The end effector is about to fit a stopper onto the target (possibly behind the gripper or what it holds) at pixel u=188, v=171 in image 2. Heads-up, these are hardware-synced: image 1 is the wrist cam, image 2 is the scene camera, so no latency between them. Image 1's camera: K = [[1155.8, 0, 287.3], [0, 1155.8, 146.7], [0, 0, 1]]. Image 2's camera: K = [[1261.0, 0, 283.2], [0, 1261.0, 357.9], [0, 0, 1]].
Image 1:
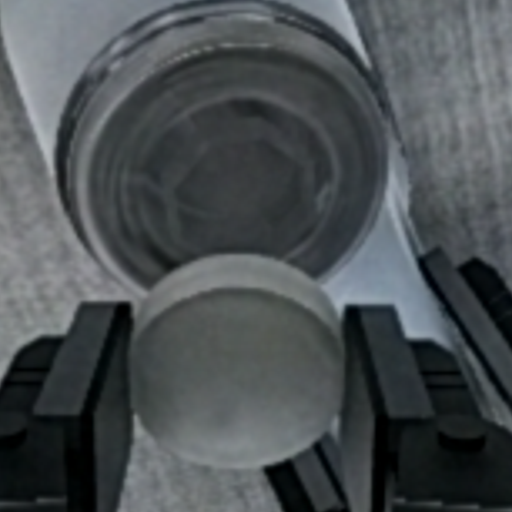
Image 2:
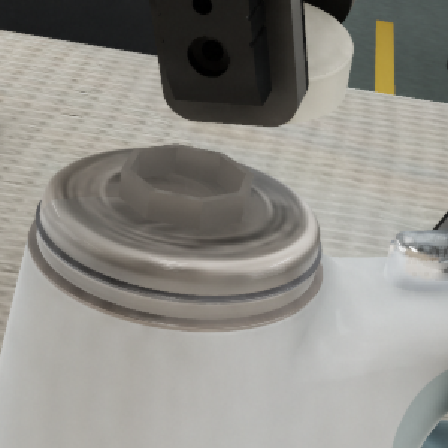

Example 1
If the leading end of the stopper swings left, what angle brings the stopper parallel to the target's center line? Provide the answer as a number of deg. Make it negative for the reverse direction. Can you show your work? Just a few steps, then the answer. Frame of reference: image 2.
Leading end at [259, 76]
10 mm back along its center line: [266, 23]
If it were straight, that would be at [268, 19]
The difference has a component of 1.9 px left
At about 6.02 px/mm, that's 1.9 / 6.02 = 0.3 mm
Its rear end leans asin(0.3 / 10) = 2° that way, so its leading end points right
Answer: 2

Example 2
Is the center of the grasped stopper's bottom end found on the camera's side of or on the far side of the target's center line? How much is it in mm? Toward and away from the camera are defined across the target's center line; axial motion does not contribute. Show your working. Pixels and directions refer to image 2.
Image 2: leading end at [259, 76], target at [188, 171]
Image 1: leading end at [237, 347], target at [242, 202]
Let g be the gap along the axis, d the offset away from image 2's camera, and s the offset to the right in image 2
s ≈ 9.8 mm
In image 2 it looks 17.7 mm out along the axis: 0.91 g + 0.41 d - 0.01 s = 17.7
In image 1 it looks -7.8 mm across the axis (right is positive): 1.0 d - 0.1 s = -7.8
Solving: g = 22.6 mm, d = -6.8 mm
Answer: 6.8 mm to the camera's side

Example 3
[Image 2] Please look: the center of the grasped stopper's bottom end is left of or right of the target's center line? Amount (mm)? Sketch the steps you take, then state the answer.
Leading end at [259, 76], target at [188, 171]
Gap along the axis ≈ 22.5 mm
Pushed straight on, it lands at [239, 195]
Its miss has a component of 54.0 px right
Scale that way ≈ 5.49 px/mm
Offset = 54.0 / 5.49 = 9.8 mm
Answer: 9.8 mm right

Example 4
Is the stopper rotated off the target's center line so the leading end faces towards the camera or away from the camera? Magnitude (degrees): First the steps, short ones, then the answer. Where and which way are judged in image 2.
If it were straight, the stopper would be seen about 71° from end-on
It's seen about 61° from end-on
Its rear end leans 71 - 61 = 10° towards the camera, so its leading end points away from the camera
Answer: 10° away
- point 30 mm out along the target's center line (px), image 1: [280, 304]
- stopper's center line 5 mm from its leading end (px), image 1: [237, 368]
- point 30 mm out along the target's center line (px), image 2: [210, 12]
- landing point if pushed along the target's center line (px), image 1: [214, 267]

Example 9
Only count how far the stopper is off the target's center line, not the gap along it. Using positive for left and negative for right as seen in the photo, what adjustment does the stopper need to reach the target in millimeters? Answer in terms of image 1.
-7.4 mm

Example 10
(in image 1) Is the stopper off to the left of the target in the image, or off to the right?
It's off to the left.
